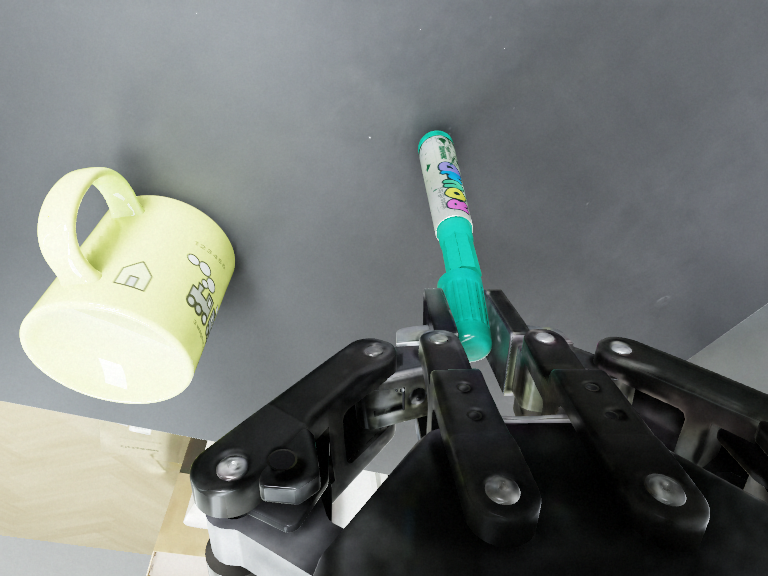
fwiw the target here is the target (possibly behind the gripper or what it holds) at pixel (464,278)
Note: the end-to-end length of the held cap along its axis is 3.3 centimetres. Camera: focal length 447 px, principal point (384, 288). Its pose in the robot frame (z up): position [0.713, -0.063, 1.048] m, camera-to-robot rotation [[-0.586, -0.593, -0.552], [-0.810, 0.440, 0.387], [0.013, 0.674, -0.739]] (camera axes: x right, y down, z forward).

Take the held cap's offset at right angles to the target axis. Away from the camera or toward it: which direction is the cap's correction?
Toward the camera.

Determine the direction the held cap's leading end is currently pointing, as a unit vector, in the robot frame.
[0.00, -0.03, -1.00]

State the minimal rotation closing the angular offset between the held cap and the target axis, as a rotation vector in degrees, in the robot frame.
[1, 0, 0]

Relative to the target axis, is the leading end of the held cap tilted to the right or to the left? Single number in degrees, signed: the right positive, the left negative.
+1
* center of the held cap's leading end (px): (459, 284)
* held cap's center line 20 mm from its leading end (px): (465, 323)
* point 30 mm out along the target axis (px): (478, 337)
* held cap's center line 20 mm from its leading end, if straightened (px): (466, 322)
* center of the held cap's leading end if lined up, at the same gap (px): (465, 280)
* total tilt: 2°
